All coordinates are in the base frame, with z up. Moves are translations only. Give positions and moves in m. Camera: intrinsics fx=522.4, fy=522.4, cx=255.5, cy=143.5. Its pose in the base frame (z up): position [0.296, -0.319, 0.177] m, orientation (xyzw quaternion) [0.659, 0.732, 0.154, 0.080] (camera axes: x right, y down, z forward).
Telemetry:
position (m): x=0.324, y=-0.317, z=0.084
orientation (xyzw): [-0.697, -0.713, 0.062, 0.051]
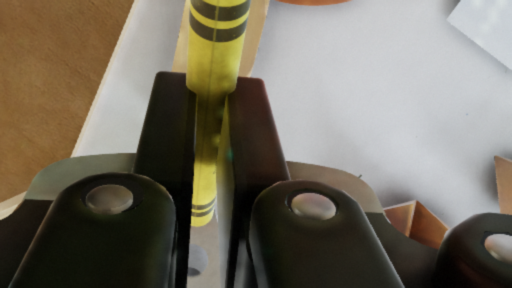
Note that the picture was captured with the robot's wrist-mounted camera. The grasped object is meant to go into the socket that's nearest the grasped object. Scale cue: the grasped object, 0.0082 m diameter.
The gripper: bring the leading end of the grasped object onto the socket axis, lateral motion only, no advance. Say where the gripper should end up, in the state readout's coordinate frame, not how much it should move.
x=0.323, y=-0.317, z=0.082

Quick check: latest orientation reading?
[-0.697, -0.713, 0.062, 0.051]

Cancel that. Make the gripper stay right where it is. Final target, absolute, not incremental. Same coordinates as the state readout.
x=0.324, y=-0.317, z=0.084
